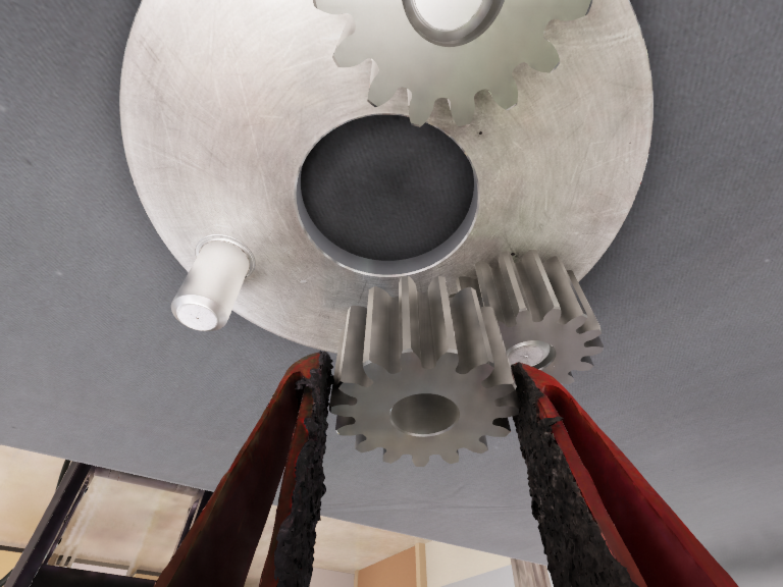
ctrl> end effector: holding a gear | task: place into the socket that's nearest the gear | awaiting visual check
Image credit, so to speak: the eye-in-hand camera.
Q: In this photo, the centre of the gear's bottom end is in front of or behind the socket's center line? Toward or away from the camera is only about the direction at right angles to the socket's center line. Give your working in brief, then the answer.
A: Leading end at (419,338), socket at (387,207)
Gap along the axis ≈ 27.5 mm
Pushed straight in, it lands at (415,272)
Its miss has a component of 65.5 px away from the viewer
Scale that way ≈ 2.7 px/mm
Offset = 65.5 / 2.7 = 24.3 mm
Answer: Behind
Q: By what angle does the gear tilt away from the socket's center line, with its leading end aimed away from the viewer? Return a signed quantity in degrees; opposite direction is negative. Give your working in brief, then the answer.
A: If it were straight, the gear would be seen about 50° from end-on
It's seen about 44° from end-on
Its tail end leans 50 - 44 = 6° toward the viewer, so its leading end points away from the viewer
Answer: 6
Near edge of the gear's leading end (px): (419,273)
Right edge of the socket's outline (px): (478,204)
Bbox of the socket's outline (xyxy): [295, 116, 477, 275]
